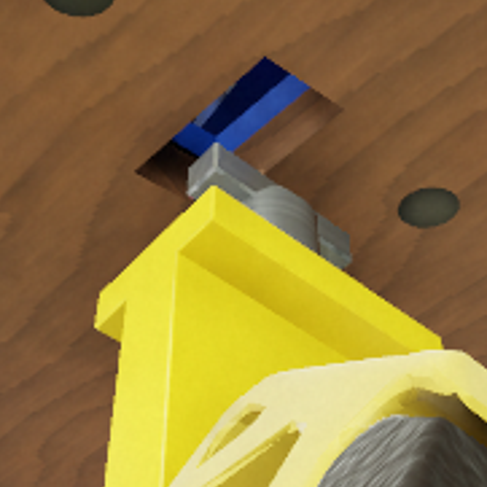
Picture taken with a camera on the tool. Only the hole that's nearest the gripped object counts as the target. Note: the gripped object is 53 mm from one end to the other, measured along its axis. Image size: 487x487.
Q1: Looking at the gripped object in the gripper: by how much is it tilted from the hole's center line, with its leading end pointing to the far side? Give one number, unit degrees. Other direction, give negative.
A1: 11
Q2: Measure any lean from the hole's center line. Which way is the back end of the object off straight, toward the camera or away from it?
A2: Toward the camera, by 11°.
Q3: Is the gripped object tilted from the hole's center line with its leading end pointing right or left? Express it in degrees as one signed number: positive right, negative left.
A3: 1
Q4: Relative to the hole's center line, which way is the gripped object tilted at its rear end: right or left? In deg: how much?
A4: Left, 1°
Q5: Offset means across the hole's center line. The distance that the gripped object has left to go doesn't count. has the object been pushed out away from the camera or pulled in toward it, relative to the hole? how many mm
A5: pushed out away from the camera, 4.0 mm
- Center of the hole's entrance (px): [236, 141]
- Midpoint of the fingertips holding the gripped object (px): [295, 470]
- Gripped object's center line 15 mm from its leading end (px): [274, 317]
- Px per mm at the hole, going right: 11.3
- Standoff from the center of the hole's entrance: 3.8 mm
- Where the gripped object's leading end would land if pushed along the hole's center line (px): [269, 171]
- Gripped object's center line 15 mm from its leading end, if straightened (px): [277, 341]
